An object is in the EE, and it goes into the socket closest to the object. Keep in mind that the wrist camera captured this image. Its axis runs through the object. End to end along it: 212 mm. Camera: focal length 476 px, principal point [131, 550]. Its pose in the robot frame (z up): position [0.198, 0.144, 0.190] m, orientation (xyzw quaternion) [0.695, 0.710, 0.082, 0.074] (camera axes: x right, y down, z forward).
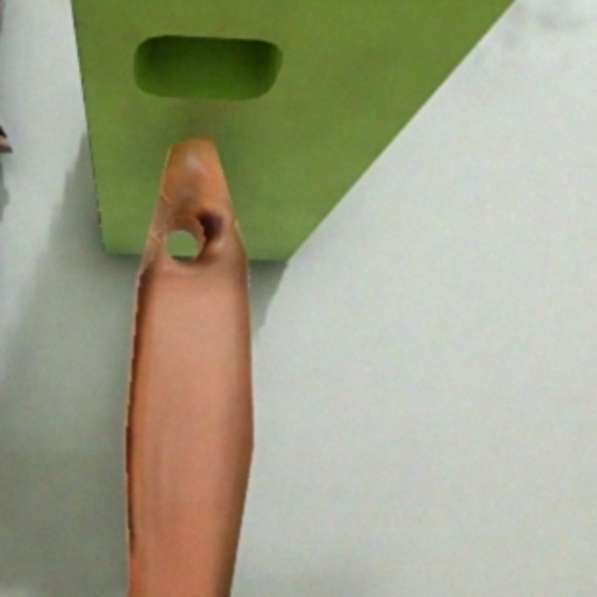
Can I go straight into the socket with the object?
No. Move the object 11.2 mm nearer to the camera. Then guide it straight in.
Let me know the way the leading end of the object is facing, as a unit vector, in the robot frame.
[-1.00, 0.02, -0.01]
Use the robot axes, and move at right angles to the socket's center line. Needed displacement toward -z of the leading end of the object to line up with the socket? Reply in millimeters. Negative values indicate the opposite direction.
-11.2
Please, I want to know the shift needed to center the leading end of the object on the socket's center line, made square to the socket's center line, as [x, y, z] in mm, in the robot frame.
[0.0, -0.9, 11.2]
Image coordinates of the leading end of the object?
[199, 139]
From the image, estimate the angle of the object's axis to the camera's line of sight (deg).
61
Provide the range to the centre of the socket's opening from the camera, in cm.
10.8 cm
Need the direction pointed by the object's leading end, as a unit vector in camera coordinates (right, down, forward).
[0.04, -0.98, -0.21]
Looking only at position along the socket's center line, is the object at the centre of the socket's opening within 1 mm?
No
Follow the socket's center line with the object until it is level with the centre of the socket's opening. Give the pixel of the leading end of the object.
[200, 117]
